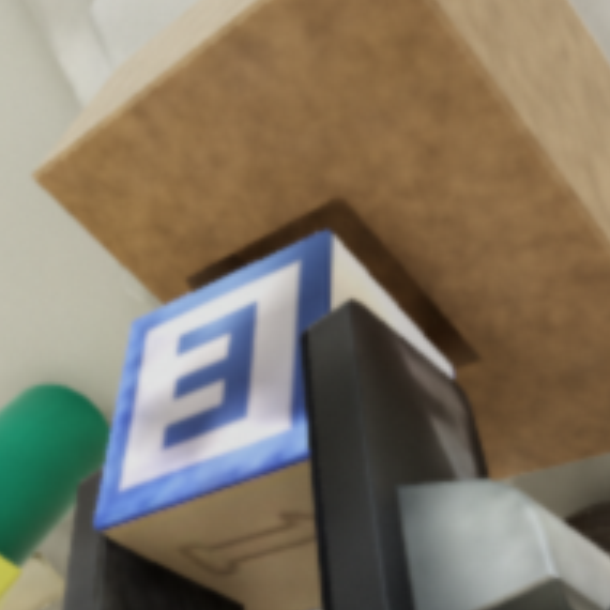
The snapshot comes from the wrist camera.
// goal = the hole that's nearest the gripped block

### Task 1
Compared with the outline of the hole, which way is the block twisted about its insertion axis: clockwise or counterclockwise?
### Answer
It's twisted clockwise.
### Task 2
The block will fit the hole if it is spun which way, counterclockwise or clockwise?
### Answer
counterclockwise
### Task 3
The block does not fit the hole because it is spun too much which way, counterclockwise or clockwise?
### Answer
clockwise
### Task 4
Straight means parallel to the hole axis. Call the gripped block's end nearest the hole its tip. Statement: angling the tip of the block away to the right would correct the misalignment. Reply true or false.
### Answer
true
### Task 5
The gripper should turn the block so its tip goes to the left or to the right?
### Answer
So the tip goes to the right.
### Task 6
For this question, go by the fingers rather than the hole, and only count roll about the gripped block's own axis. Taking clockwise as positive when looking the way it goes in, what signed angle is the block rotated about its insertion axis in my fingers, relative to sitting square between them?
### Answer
7°
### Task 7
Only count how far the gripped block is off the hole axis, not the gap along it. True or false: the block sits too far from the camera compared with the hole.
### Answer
False
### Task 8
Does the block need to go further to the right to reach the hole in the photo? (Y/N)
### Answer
Y
